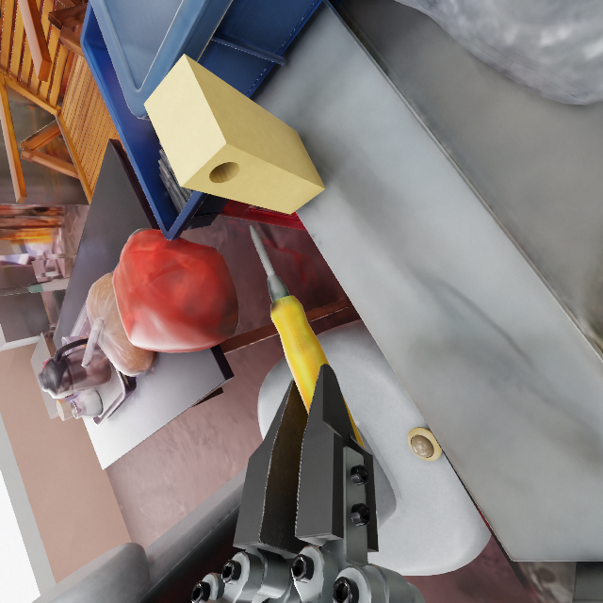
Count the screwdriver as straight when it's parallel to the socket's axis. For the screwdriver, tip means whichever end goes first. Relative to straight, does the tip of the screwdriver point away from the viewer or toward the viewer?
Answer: away

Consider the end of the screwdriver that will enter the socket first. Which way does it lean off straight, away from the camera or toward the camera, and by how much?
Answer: Away from the camera, 5°

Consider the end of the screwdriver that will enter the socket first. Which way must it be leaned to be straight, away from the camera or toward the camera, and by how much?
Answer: Toward the camera, 5°

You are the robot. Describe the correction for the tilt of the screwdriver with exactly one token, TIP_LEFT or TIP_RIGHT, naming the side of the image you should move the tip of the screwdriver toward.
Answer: TIP_LEFT

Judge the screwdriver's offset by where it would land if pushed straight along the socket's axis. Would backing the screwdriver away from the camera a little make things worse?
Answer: Yes
